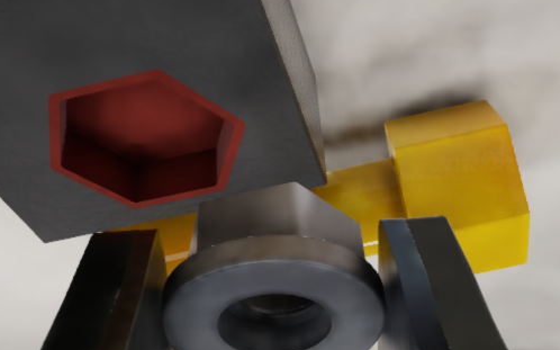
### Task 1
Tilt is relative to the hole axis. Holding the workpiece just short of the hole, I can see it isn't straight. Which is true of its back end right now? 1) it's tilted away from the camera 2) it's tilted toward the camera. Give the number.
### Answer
2
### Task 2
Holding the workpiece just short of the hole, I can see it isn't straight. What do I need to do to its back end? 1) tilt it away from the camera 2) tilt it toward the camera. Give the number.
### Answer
1
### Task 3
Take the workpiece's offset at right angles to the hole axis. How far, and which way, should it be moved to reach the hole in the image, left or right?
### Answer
16 mm left
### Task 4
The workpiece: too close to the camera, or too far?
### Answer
Too close
